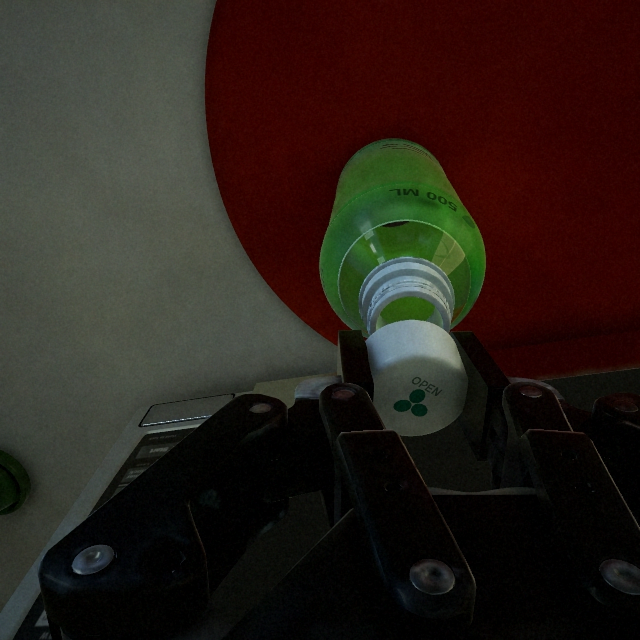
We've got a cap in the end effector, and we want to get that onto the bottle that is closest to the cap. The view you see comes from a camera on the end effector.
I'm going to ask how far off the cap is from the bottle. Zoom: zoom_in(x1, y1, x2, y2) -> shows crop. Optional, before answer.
zoom_in(310, 210, 530, 430)
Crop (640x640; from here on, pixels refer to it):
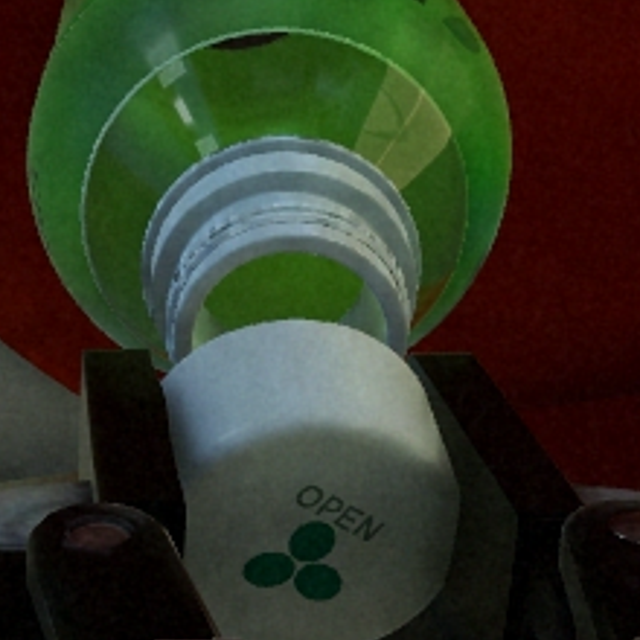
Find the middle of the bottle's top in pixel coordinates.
(289, 342)
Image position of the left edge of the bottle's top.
(172, 356)
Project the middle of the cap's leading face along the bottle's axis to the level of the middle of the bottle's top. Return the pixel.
(276, 389)
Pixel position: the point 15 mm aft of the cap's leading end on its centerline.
(304, 531)
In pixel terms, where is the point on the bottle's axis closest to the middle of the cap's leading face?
(296, 388)
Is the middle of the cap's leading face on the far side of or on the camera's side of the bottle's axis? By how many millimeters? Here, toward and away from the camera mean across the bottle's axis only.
Far side, 5.4 mm
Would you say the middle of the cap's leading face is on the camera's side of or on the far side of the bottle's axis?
Far side
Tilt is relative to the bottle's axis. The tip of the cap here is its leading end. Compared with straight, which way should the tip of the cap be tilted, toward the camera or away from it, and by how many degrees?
Away from the camera, 9°
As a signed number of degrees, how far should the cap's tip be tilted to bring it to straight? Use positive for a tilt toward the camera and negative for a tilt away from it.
-9°
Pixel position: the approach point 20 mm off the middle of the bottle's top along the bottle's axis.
(301, 431)
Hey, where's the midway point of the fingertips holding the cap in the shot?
(273, 438)
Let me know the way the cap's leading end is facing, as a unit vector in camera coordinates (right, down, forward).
[-0.01, -0.53, 0.85]
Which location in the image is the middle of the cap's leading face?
(282, 437)
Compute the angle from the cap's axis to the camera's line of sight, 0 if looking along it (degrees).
37°
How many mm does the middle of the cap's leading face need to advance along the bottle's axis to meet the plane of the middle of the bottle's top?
10.9 mm
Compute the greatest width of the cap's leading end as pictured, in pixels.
296 px
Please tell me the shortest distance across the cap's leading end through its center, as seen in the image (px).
233 px
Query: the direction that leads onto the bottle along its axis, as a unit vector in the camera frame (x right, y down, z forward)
[0.08, -0.41, 0.91]
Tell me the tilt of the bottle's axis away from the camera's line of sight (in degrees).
25°
